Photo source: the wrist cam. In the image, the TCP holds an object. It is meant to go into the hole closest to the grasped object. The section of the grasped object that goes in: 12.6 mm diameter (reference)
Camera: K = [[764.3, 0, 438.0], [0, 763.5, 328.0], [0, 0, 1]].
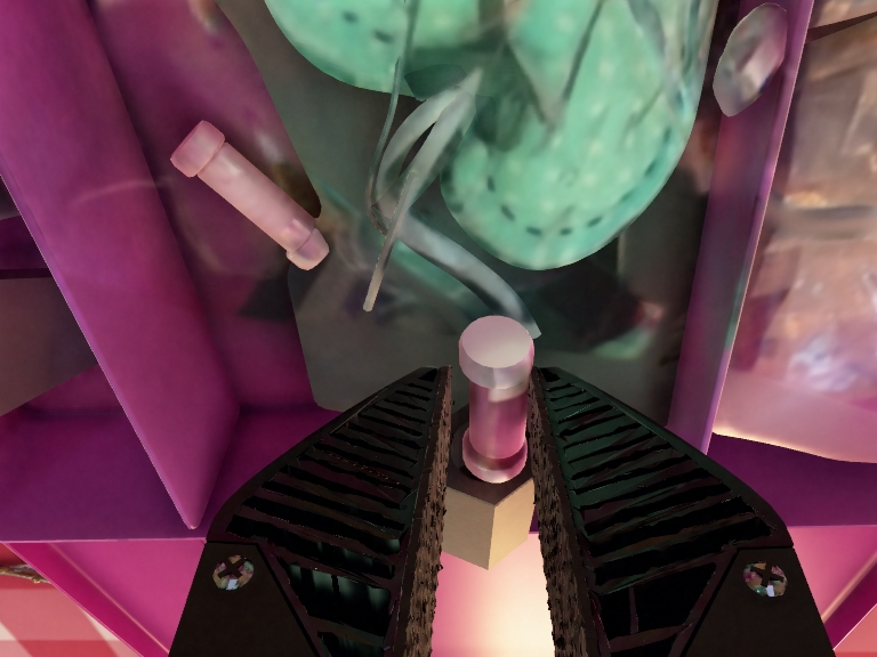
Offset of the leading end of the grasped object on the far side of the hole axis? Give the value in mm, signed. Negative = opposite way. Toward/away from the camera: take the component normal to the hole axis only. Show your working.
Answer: Leading end at [494, 457], hole at [485, 449]
Gap along the axis ≈ 1.3 mm
Pushed straight in, it lands at [493, 460]
Its miss has a component of 10.0 px toward the camera
Scale that way ≈ 4.59 px/mm
Offset = 10.0 / 4.59 = 2.2 mm
Answer: -2.2

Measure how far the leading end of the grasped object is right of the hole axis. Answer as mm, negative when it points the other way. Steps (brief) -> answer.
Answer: Leading end at [494, 457], hole at [485, 449]
Gap along the axis ≈ 1.3 mm
Pushed straight in, it lands at [493, 460]
Its miss has a component of 9.5 px right
Scale that way ≈ 5.02 px/mm
Offset = 9.5 / 5.02 = 1.9 mm
Answer: +1.9

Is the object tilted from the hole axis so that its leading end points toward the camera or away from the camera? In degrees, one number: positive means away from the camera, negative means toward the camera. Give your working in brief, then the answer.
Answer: Leading end at [494, 457]
30 mm back along its center line: [503, 363]
If it were straight, that would be at [501, 380]
The difference has a component of 17.4 px away from the camera
At about 5.14 px/mm, that's 17.4 / 5.14 = 3.4 mm
Its back end leans asin(3.4 / 30) = 7° that way, so its leading end points toward the camera
Answer: -7

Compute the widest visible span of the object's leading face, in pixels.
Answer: 64 px

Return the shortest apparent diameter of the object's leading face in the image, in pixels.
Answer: 55 px

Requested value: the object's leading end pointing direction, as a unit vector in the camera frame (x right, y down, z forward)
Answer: [0.00, 0.65, 0.76]

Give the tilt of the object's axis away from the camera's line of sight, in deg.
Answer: 31°
